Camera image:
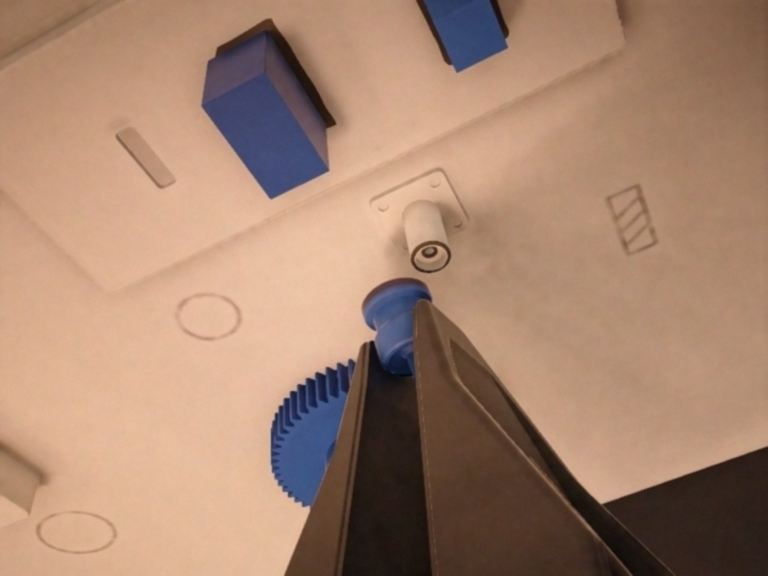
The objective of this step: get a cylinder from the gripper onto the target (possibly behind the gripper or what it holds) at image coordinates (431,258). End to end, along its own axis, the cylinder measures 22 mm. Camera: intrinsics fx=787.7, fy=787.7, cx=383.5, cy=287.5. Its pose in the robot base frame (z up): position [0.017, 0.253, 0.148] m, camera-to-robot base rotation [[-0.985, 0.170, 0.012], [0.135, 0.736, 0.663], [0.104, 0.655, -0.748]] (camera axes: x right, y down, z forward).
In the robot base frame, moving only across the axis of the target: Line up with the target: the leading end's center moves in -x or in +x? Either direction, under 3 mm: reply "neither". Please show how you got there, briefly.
Move right ≈ 9.1 mm, along [-1.00, -0.04, 0.00]
Move away from the camera ≈ -5.3 mm, along [-0.04, 1.00, 0.00]
x: 9.1 × -1.0 + -5.3 × -0.04 = -8.9 mm
Final answer: -x
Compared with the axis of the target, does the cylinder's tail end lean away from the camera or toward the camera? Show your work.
Leading end at [394, 299]
10 mm back along its center line: [408, 337]
If it were straight, that would be at [400, 333]
The difference has a component of 6.9 px away from the camera
At about 3.56 px/mm, that's 6.9 / 3.56 = 1.9 mm
Its tail end leans asin(1.9 / 10) = 11° that way, so its leading end points toward the camera
Final answer: Away
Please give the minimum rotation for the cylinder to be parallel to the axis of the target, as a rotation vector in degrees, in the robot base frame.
[11, 8, 0]
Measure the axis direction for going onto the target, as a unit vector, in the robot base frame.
[0.00, 0.00, -1.00]
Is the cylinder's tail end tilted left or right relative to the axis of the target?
Right
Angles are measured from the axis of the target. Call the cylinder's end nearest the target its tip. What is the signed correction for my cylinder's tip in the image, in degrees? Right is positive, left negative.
8°
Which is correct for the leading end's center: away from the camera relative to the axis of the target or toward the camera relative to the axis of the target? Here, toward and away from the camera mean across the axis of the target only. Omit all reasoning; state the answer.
Away
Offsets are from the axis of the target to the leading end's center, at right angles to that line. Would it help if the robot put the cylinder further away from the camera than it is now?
No
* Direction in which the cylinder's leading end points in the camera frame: [-0.27, -0.75, 0.60]
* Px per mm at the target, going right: 4.9
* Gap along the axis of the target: 4.3 mm
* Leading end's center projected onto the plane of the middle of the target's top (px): [392, 285]
